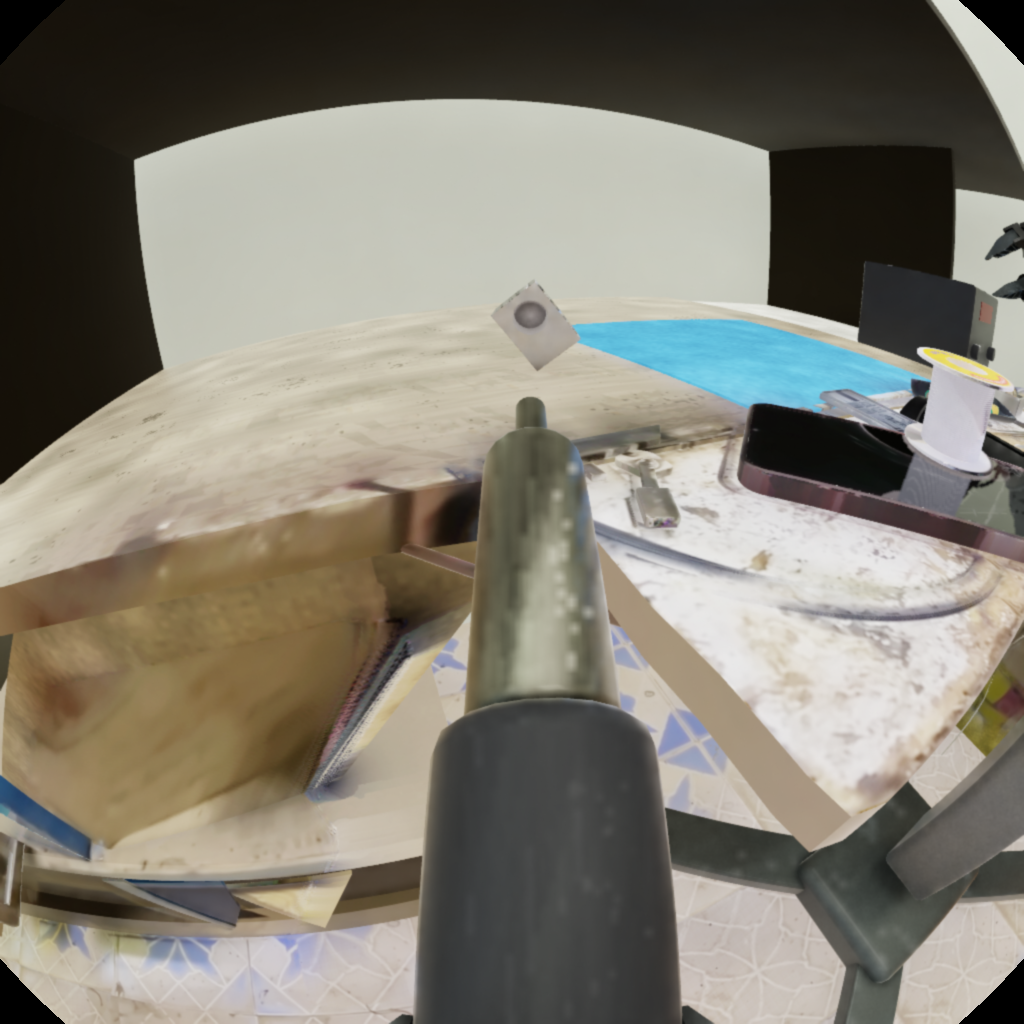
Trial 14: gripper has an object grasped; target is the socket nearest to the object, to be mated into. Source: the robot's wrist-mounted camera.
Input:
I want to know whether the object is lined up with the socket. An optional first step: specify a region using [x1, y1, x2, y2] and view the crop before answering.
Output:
[350, 240, 810, 700]
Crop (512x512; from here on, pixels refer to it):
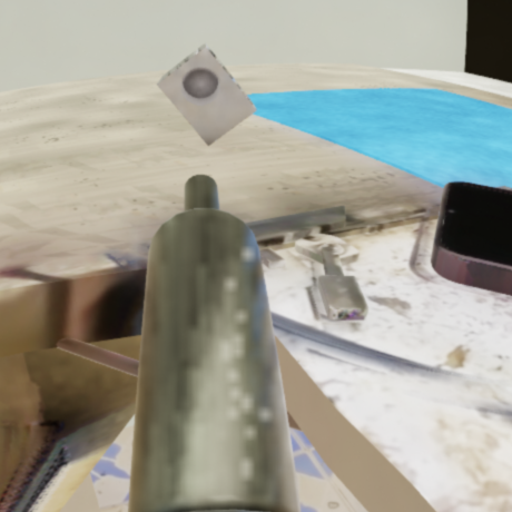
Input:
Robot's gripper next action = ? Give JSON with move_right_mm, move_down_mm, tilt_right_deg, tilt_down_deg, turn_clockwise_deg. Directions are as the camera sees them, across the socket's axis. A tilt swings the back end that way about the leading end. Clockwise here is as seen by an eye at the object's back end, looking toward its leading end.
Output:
{"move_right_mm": -0.3, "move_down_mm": -0.1, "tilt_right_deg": -2, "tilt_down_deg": -12, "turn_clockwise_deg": 0}
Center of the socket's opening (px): [200, 86]
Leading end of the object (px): [200, 188]
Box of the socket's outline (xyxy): [180, 67, 219, 105]
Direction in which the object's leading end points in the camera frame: [0.01, -0.67, 0.74]
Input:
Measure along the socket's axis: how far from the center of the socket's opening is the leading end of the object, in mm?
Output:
Hard to tell from nearly end-on: roughly 179 to 212 mm. A look from the side would settle it.
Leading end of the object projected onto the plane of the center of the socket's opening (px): [200, 86]
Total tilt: 12°
